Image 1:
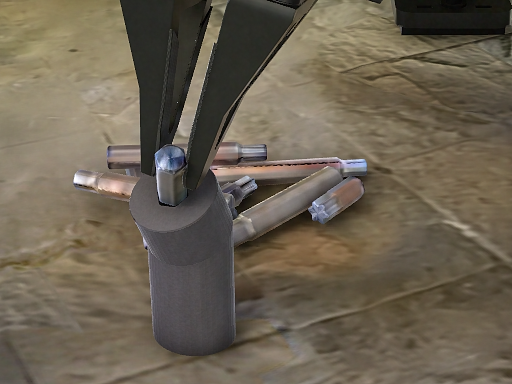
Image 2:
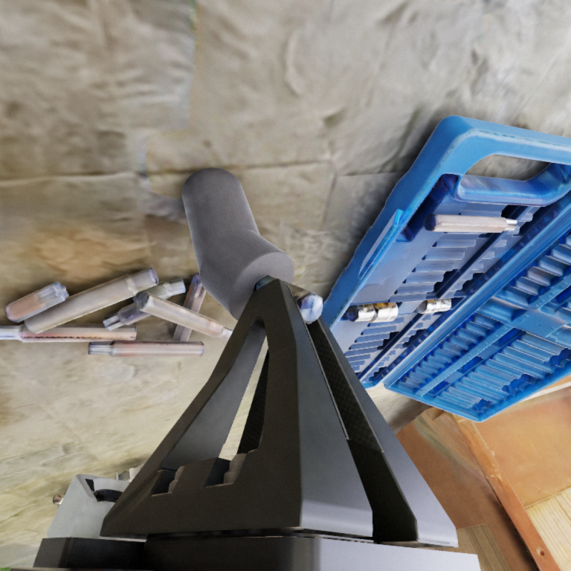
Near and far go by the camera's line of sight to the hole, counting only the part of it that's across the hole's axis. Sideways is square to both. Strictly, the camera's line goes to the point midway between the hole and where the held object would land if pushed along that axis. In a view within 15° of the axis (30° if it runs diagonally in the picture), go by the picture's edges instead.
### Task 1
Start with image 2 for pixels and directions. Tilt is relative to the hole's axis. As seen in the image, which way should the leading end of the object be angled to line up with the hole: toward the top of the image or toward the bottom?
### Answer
top
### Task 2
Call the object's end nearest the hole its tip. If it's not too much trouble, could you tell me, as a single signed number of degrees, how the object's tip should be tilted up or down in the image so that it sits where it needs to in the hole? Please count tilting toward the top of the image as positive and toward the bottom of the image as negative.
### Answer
+8.1°
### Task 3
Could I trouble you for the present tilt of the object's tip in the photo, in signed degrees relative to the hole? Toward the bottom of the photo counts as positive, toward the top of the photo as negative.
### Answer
+8.1°
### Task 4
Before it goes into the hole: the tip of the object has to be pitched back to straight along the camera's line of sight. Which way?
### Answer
Toward the lens
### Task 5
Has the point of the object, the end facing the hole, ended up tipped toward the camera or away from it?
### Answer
Away from it
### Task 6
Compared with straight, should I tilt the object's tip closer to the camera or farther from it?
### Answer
Closer to the camera.
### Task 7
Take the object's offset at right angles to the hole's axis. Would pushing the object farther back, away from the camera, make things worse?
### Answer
No
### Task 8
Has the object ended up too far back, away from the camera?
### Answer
No
